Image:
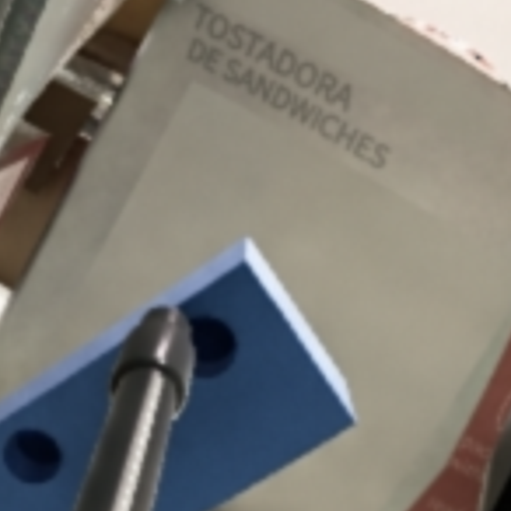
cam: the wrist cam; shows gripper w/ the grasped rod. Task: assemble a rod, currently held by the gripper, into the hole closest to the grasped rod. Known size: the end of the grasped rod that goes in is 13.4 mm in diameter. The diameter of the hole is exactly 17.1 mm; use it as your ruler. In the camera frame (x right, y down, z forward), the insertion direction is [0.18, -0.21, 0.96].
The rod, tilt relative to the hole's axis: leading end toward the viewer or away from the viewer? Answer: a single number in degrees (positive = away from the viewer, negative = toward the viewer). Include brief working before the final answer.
If it were straight, the rod would be seen about 16° from end-on
It's seen about 23° from end-on
Its rear end leans 23 - 16 = 7° away from the viewer, so its leading end points toward the viewer
Final answer: -7
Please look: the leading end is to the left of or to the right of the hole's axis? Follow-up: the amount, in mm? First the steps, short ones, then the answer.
Leading end at (165, 327), hole at (204, 347)
Gap along the axis ≈ 1.4 mm
Pushed straight in, it lands at (165, 326)
Its miss has a component of 42.9 px to the left
Scale that way ≈ 3.77 px/mm
Offset = 42.9 / 3.77 = 11.4 mm
Final answer: 11.4 mm left
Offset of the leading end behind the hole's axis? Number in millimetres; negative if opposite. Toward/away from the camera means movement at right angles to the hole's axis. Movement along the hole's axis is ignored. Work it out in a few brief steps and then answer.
Leading end at (165, 327), hole at (204, 347)
Gap along the axis ≈ 1.4 mm
Pushed straight in, it lands at (165, 326)
Its miss has a component of 9.8 px toward the viewer
Scale that way ≈ 3.63 px/mm
Offset = 9.8 / 3.63 = 2.7 mm
Final answer: -2.7
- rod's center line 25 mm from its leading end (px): (154, 367)
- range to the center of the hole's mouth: 24.4 cm
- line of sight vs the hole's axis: 16 degrees
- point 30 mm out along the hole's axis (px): (197, 383)
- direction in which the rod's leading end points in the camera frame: [0.18, -0.34, 0.92]
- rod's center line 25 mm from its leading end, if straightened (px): (155, 355)
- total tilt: 7 degrees
